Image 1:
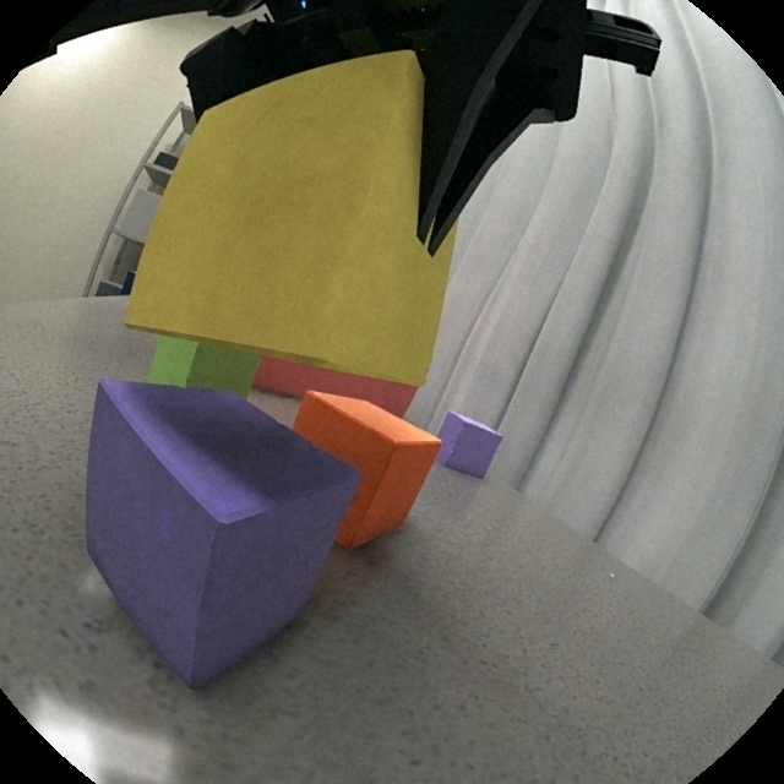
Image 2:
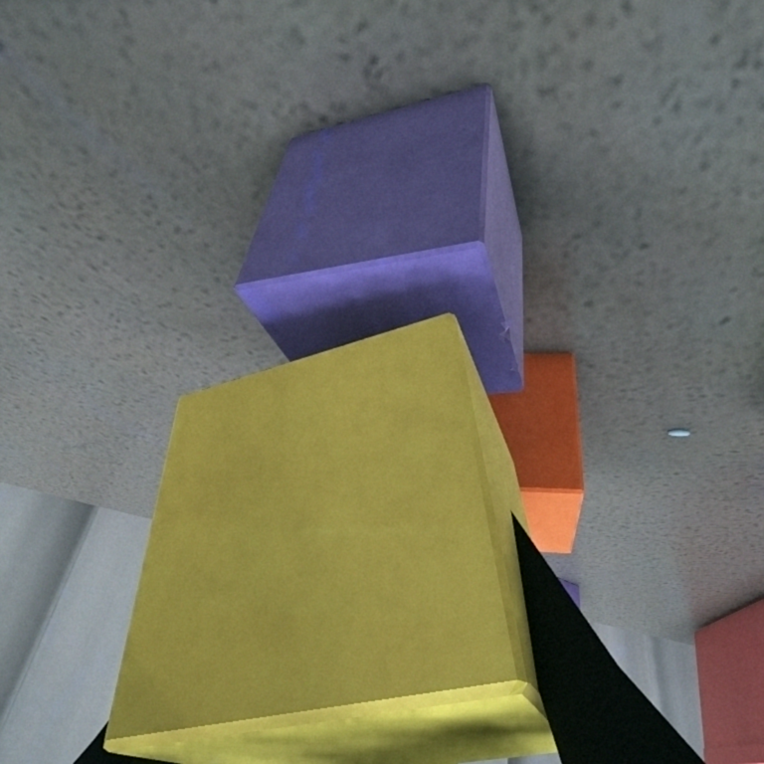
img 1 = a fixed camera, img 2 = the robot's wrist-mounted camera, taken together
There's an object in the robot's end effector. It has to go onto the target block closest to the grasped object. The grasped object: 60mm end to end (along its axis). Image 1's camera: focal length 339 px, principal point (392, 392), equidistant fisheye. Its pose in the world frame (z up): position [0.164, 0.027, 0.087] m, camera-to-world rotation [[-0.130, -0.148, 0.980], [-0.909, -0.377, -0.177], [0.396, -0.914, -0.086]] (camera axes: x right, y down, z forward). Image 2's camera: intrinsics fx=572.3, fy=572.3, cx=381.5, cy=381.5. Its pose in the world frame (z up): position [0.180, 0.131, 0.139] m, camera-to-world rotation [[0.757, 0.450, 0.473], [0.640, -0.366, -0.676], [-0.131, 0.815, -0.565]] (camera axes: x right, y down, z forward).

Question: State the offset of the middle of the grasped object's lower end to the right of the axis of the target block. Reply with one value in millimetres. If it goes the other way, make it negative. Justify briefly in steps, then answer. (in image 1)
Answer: Leading end at (280, 358), target block at (228, 428)
Gap along the axis ≈ 20.3 mm
Pushed straight on, it lands at (252, 437)
Its miss has a component of 25.5 px right
Scale that way ≈ 4.08 px/mm
Offset = 25.5 / 4.08 = 6.2 mm
So: 6.2
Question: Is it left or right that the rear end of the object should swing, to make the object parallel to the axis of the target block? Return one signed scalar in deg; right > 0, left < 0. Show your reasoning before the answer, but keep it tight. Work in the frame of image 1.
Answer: Leading end at (280, 358)
50 mm back along its center line: (332, 170)
If it were straight, that would be at (368, 171)
The difference has a component of 32.8 px left
At about 3.91 px/mm, that's 32.8 / 3.91 = 8.4 mm
Its rear end leans asin(8.4 / 50) = 10° that way, so its leading end points right
So: 10
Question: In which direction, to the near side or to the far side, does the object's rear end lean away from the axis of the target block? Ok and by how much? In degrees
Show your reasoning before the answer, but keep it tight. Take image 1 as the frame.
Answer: If it were straight, the object would be seen about 83° from end-on
It's seen about 90° from end-on
Its rear end leans 90 - 83 = 7° to the far side, so its leading end points to the near side
So: far side, 7°
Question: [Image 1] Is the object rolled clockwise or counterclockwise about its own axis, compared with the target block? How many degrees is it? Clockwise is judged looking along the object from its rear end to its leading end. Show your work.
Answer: Across its leading end, its midline runs from (206, 343) to (394, 381)
Matched to the target block, that would run from (208, 343) to (393, 381)
So it's rolled about 1° counterclockwise
So: counterclockwise, 1°
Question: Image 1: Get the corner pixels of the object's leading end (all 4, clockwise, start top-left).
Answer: (121, 327), (266, 355), (427, 388), (321, 367)
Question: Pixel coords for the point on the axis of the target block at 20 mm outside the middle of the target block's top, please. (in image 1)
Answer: (255, 349)
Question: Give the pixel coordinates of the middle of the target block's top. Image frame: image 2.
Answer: (386, 344)
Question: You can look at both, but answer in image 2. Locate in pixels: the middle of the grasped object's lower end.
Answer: (362, 430)
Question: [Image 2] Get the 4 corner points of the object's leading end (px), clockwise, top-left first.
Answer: (176, 394), (452, 307), (513, 460), (303, 510)
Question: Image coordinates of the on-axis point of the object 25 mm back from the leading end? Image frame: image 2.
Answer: (366, 537)
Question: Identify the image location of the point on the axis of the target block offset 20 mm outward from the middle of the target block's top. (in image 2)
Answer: (375, 417)
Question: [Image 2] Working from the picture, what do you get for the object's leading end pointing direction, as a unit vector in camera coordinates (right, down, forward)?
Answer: [-0.06, -0.77, 0.64]
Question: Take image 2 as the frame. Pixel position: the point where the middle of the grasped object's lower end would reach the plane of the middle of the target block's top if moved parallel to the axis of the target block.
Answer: (375, 357)
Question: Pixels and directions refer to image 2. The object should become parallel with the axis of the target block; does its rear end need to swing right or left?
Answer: left
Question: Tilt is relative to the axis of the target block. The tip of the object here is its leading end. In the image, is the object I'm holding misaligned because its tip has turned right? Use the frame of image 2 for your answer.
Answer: No
